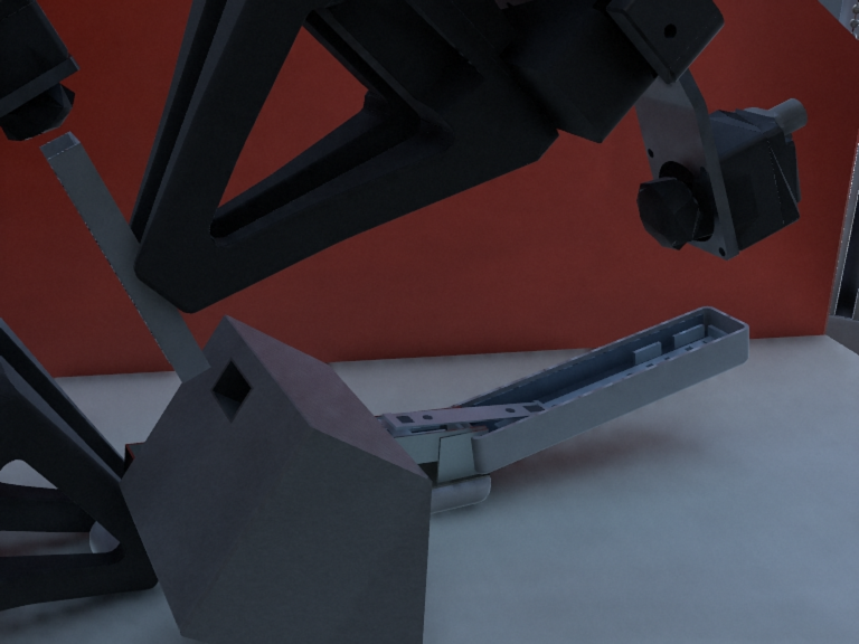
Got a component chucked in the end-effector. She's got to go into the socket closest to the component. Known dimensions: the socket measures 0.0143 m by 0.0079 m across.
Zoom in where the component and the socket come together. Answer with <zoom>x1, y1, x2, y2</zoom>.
<zoom>0, 110, 370, 480</zoom>
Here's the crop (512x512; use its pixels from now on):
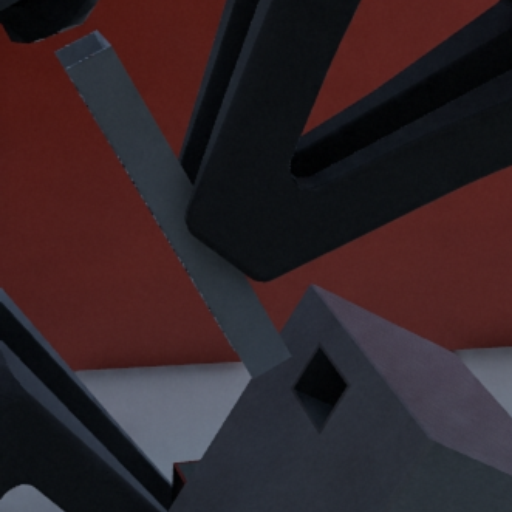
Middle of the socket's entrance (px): [319, 387]
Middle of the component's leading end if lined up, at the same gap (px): [253, 357]
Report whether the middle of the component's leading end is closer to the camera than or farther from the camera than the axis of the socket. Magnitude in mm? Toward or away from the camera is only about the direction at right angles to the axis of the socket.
Closer, 2.2 mm
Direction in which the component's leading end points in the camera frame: [0.36, 0.80, 0.47]
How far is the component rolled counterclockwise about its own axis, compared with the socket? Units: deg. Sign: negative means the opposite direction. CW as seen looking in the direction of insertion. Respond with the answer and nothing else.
+2
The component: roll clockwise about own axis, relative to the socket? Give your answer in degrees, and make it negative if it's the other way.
-2
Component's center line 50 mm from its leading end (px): [86, 55]
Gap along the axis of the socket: 12.1 mm
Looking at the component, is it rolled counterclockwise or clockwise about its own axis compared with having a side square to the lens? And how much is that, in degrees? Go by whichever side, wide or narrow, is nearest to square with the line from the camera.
Counterclockwise, 2°
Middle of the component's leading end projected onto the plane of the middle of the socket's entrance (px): [328, 383]
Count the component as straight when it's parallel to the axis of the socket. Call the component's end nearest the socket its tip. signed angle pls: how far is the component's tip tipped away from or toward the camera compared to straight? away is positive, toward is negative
+4°
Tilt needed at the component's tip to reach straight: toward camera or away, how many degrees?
Toward, 4°
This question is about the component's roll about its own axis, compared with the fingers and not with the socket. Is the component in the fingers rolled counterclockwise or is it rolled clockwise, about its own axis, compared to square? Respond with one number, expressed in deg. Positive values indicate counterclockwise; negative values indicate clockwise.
+2
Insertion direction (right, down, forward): [0.72, 0.40, 0.57]
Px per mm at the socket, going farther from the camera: 3.0
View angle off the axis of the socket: 63°
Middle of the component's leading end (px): [261, 352]
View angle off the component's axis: 66°
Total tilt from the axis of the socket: 32°
